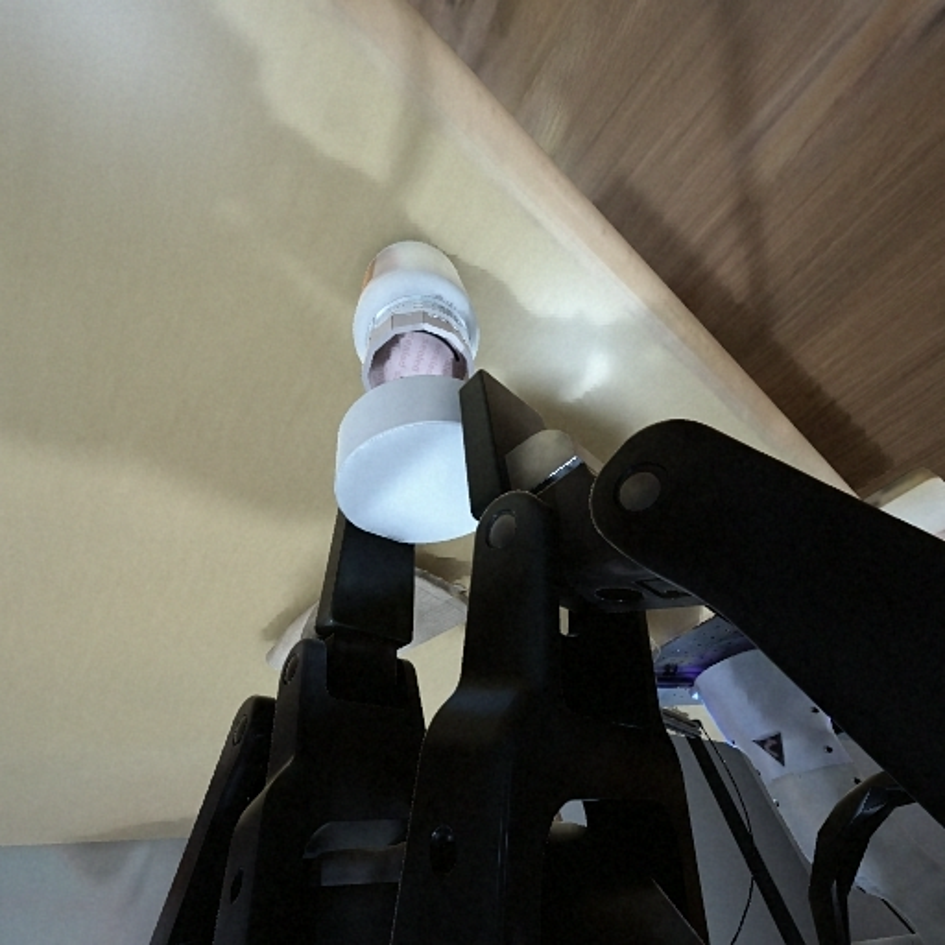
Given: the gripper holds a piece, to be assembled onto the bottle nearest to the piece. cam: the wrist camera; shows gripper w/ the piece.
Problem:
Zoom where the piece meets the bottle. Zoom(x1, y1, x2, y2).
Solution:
zoom(200, 240, 550, 590)
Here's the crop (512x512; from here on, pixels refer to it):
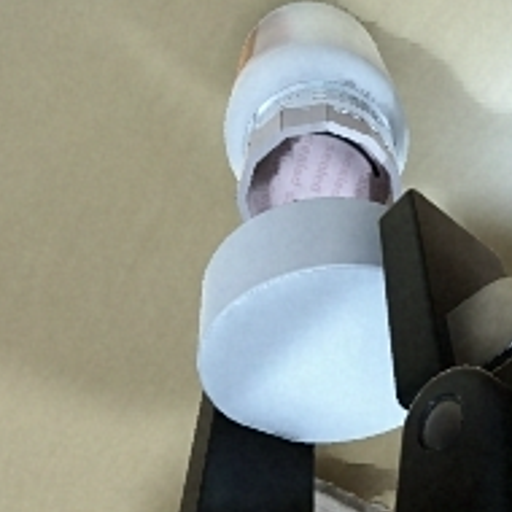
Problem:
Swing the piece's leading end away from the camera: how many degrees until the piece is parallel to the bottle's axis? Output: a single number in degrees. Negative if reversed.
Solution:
8
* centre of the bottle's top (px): (322, 205)
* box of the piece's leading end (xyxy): [202, 196, 448, 376]
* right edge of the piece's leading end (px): (448, 287)
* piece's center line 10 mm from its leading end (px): (335, 339)
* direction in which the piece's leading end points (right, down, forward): [-0.17, -0.73, 0.66]
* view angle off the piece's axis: 44 degrees
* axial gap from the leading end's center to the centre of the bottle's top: 37 mm
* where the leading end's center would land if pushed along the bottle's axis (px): (321, 205)
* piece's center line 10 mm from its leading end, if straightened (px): (333, 334)
